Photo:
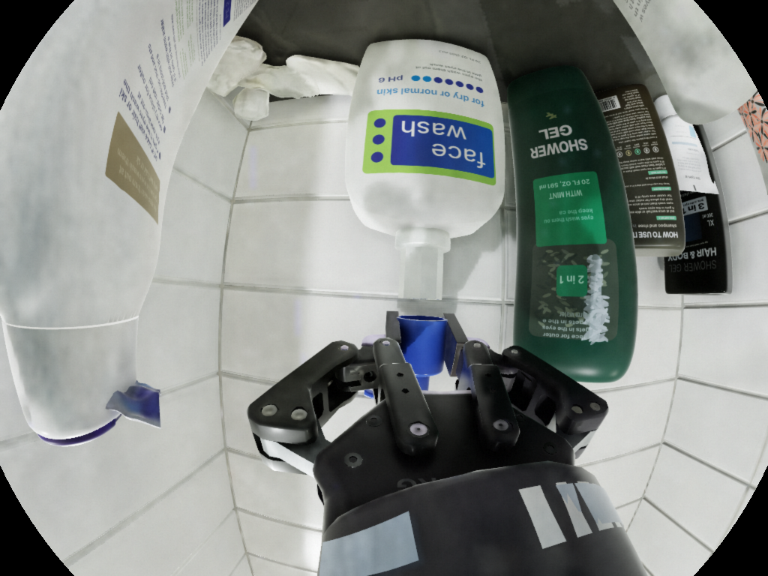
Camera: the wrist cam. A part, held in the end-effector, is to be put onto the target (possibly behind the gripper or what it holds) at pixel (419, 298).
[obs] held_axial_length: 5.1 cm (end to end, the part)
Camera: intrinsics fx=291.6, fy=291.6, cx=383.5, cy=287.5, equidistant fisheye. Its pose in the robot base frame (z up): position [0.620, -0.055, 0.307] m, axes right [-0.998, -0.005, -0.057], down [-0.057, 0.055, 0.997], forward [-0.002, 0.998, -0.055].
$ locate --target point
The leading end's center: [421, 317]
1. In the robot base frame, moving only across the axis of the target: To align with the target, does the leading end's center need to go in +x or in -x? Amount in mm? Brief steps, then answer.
Move right ≈ -1.7 mm, along [-0.99, -0.13, 0.00]
Move away from the camera ≈ -0.2 mm, along [-0.13, 0.99, 0.00]
x: -1.7 × -0.99 + -0.2 × -0.13 = 1.7 mm
=> +x, 1.7 mm
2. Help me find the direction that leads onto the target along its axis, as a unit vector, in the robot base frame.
[0.00, 0.00, -1.00]
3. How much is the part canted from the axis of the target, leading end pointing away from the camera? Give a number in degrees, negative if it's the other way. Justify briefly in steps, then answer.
If it were straight, the part would be seen about 92° from end-on
It's seen about 96° from end-on
Its rear end leans 96 - 92 = 4° away from the camera, so its leading end points towards the camera
=> -4
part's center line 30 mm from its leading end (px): [418, 368]
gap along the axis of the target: 10.8 mm
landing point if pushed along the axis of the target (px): [422, 299]
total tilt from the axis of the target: 3°
